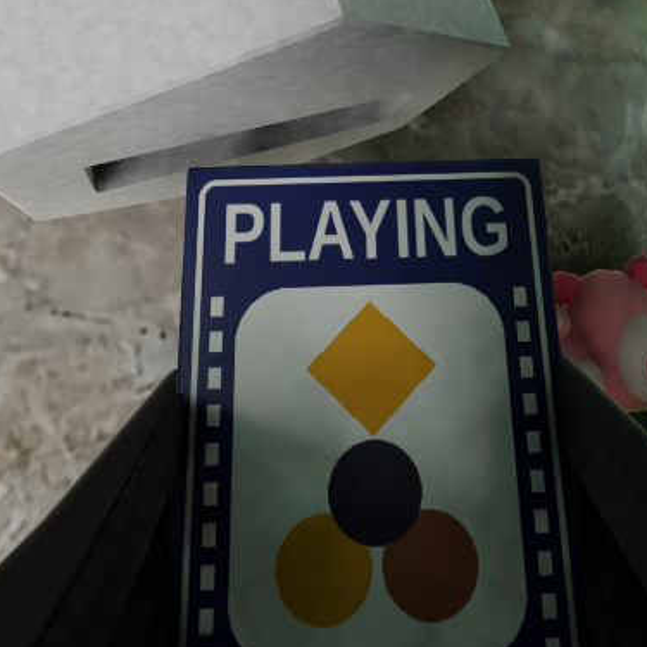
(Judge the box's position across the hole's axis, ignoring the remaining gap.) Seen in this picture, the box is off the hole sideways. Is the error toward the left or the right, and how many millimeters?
Toward the right, 16.2 mm

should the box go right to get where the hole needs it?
no

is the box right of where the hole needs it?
yes

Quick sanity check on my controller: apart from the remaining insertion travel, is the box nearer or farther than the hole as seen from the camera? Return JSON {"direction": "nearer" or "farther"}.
{"direction": "nearer"}

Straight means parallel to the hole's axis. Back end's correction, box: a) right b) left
a
